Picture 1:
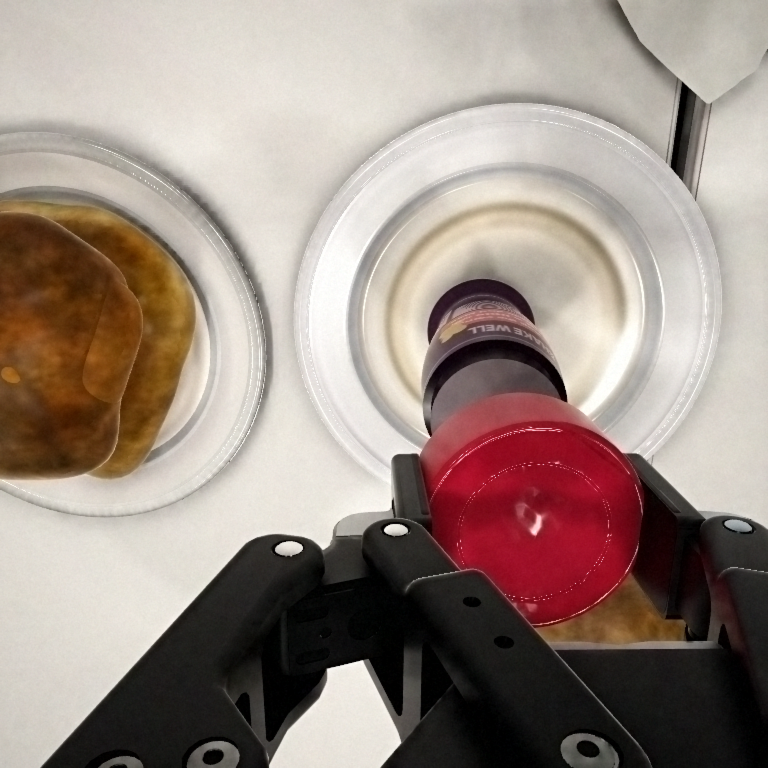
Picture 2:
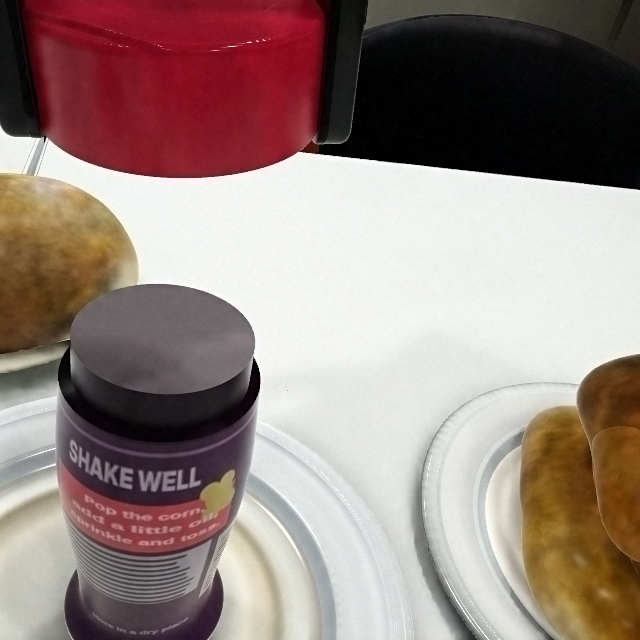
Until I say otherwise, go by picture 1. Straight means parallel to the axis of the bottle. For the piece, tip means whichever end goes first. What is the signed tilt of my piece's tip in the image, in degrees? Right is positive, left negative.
-7.0°
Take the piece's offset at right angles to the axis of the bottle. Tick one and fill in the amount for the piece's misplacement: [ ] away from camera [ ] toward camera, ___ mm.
Toward camera, 5.5 mm
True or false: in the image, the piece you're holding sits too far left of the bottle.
False
